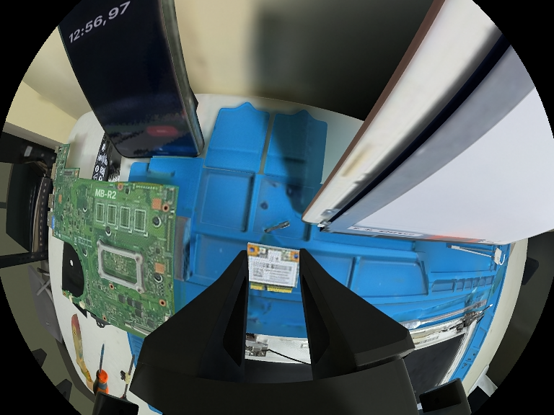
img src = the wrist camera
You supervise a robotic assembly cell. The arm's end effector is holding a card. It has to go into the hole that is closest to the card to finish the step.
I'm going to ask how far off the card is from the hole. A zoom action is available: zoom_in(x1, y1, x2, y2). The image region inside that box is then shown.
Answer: zoom_in(120, 95, 440, 415)
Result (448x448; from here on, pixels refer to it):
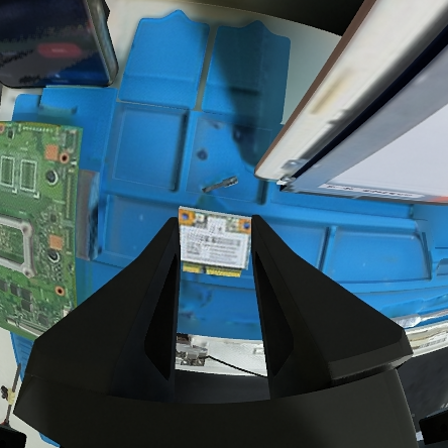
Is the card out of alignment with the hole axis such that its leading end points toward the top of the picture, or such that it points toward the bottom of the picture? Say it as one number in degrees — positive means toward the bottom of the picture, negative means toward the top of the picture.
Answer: -10
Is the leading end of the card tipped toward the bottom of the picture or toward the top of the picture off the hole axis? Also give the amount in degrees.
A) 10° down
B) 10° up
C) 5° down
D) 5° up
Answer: B
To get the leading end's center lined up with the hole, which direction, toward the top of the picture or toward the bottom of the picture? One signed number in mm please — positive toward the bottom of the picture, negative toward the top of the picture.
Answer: 3.8
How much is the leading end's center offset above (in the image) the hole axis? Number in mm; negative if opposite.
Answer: 3.8
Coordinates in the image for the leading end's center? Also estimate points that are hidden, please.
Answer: [213, 242]
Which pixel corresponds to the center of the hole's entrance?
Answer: [214, 244]
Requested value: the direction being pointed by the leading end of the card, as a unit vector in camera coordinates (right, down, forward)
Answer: [-0.02, -0.13, 0.99]
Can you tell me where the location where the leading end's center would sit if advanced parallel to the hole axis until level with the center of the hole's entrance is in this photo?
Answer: [214, 237]
